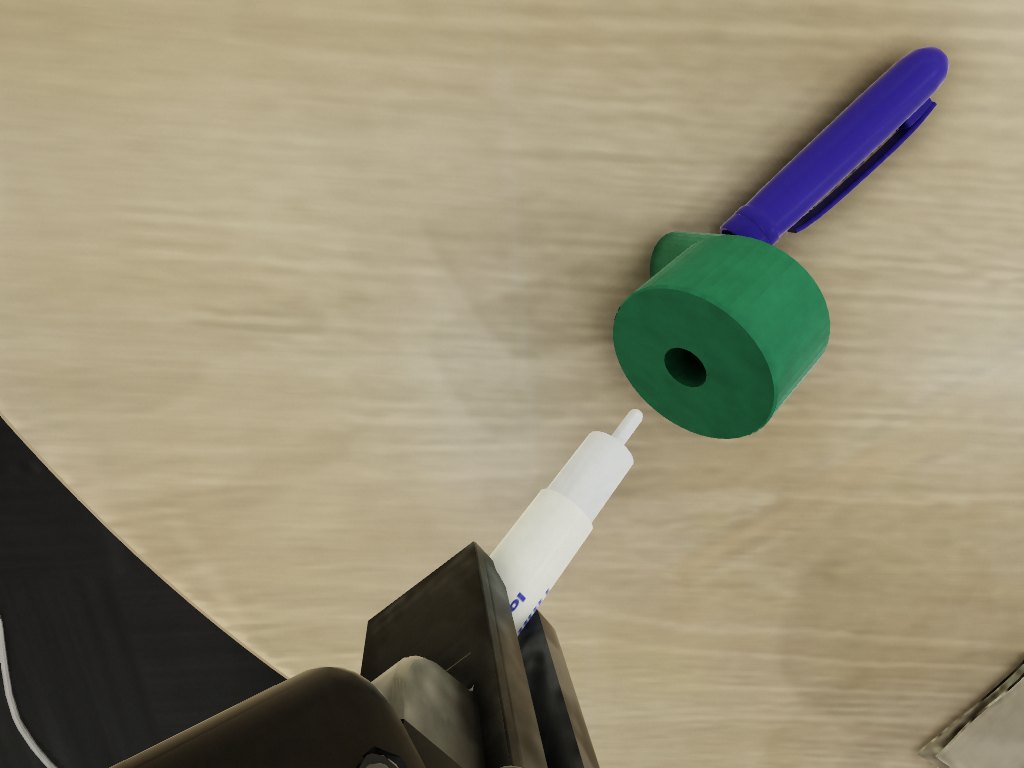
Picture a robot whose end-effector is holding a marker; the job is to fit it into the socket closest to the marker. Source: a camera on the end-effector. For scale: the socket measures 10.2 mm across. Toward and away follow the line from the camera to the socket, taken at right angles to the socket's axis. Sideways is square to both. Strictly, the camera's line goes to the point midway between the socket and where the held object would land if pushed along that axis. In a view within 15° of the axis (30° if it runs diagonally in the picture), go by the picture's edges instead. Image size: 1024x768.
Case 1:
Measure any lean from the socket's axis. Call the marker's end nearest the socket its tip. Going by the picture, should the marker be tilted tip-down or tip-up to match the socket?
tip-down

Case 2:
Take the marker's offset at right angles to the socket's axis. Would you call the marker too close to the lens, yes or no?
Yes

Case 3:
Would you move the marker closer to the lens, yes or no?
No

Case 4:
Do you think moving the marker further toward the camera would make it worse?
Yes
